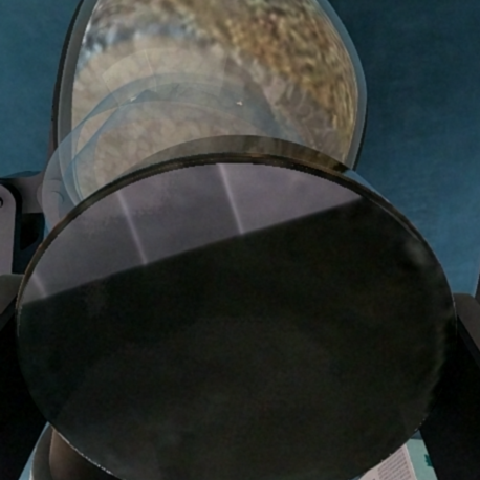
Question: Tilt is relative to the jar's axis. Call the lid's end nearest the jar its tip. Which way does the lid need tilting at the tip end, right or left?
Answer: Left
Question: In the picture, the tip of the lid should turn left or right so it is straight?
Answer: left
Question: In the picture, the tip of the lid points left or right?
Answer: right
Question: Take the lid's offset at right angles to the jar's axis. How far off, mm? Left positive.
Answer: -13.6 mm
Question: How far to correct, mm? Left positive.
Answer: 13.6 mm
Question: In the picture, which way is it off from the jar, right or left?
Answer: right
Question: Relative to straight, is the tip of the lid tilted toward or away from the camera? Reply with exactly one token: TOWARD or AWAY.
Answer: AWAY
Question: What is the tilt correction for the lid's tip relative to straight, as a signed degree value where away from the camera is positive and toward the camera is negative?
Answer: -16.7°
